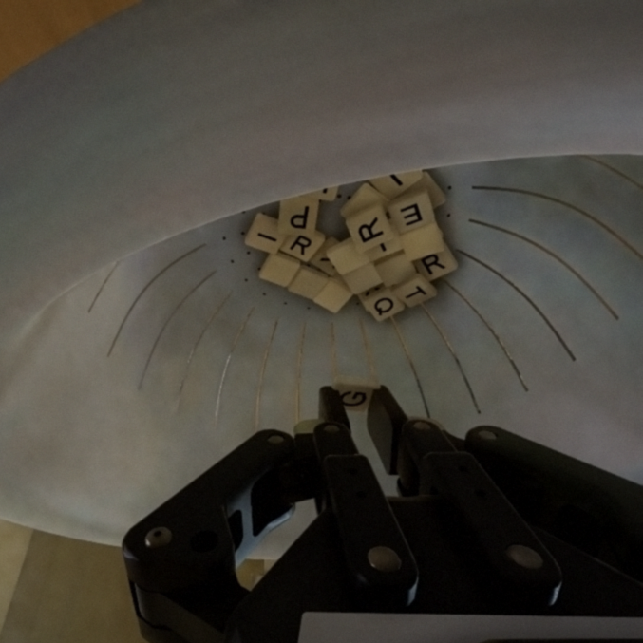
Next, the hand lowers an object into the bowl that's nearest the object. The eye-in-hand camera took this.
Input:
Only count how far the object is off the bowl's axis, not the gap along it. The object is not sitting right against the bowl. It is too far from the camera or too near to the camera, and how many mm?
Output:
Too far from the camera, by 11.6 mm.
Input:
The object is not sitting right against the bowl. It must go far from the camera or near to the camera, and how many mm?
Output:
Near to the camera, by 11.6 mm.
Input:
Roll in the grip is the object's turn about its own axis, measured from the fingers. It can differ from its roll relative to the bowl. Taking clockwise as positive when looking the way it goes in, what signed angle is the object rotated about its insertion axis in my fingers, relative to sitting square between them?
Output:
12.2°
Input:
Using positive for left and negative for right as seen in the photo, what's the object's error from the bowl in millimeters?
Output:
+2.1 mm
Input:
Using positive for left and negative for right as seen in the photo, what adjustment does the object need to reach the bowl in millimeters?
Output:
-2.1 mm
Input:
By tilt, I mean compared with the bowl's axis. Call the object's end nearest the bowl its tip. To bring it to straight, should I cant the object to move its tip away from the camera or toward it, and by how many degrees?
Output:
Tip toward the camera, 6.1°
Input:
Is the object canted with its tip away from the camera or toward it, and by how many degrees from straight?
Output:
Tip away from the camera, 6.1°
